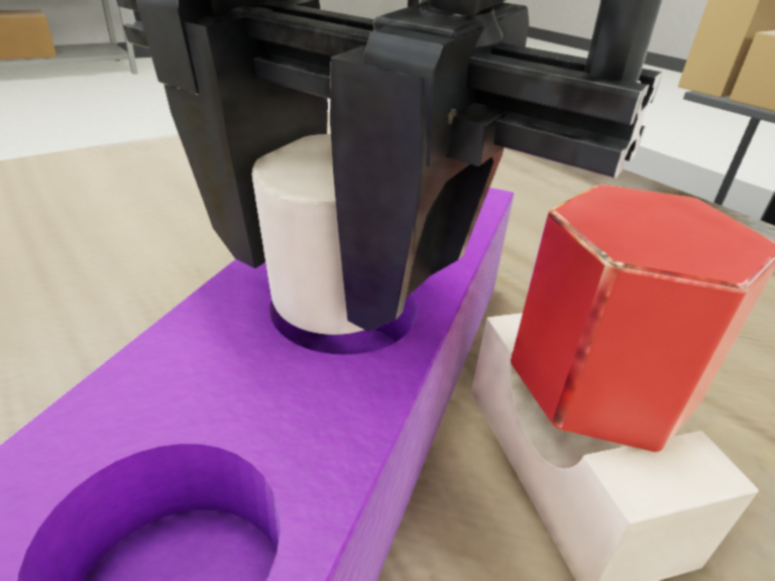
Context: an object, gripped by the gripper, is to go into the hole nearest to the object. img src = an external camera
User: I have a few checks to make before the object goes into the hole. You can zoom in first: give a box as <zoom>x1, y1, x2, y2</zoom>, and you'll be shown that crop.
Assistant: <zoom>120, 100, 430, 410</zoom>
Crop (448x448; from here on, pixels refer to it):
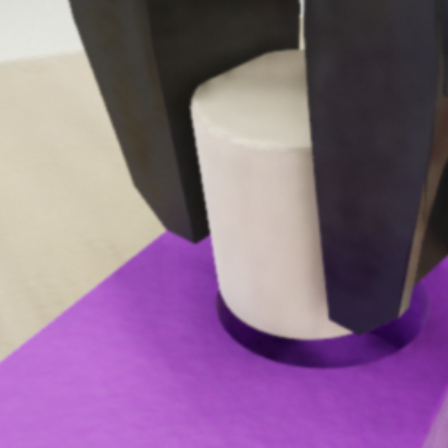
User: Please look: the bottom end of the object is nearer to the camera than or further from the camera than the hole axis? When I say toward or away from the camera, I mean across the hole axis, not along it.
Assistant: Nearer
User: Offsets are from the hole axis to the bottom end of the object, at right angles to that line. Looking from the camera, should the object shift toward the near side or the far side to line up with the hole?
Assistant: Far side
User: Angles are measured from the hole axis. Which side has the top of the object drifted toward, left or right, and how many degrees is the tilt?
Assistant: Left, 3°
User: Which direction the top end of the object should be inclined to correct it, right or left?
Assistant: It should be inclined to the right.
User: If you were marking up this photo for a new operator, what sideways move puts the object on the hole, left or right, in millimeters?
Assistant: Right, 1 mm
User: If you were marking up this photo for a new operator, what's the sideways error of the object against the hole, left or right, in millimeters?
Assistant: Left, 1 mm
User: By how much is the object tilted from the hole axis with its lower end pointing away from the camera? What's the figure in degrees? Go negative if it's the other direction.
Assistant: +5
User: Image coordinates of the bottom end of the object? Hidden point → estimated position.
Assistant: (315, 276)
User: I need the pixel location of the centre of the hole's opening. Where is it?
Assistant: (324, 298)
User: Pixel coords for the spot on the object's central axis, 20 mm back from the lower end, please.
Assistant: (309, 164)
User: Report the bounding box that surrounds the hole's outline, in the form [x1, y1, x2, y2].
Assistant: [216, 242, 429, 367]
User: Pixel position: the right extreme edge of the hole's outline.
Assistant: (429, 299)
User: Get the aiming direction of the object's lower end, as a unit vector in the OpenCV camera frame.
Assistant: [-0.01, 0.78, 0.63]
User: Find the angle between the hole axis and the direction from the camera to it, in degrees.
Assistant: 54
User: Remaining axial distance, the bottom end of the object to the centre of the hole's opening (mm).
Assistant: 5 mm
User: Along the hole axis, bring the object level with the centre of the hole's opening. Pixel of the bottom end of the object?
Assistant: (315, 302)
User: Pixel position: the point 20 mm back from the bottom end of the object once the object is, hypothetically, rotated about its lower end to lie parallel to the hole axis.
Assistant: (316, 158)
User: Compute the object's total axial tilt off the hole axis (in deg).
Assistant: 5
